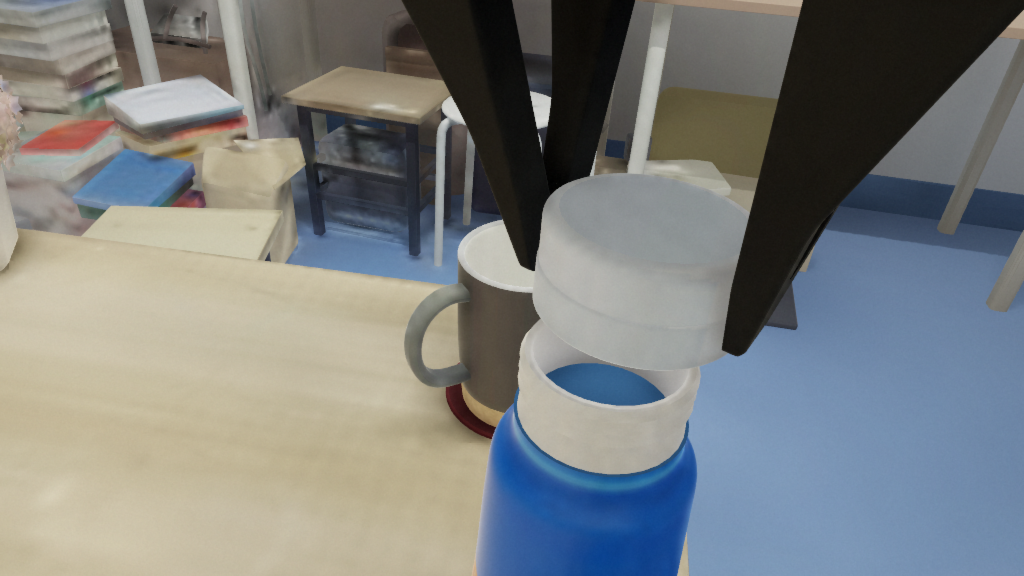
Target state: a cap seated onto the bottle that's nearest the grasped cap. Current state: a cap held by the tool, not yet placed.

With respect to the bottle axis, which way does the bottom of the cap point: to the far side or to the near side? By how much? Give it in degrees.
0.7° to the near side
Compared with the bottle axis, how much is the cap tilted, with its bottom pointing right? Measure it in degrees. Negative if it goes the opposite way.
-1.0
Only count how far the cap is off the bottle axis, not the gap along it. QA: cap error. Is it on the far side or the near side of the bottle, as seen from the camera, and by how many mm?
Far side, 7 mm
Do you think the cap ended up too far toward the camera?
No
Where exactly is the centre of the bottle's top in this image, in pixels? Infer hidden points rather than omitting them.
(610,352)
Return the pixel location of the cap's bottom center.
(635,305)
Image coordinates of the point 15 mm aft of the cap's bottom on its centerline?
(649,239)
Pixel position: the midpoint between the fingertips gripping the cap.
(635,295)
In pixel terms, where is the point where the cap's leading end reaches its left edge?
(534,286)
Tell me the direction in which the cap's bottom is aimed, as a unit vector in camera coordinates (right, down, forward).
[-0.08, 0.84, 0.54]
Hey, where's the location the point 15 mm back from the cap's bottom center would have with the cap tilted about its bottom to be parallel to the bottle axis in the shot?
(648,239)
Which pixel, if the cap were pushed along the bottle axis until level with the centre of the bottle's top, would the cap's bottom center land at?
(630,334)
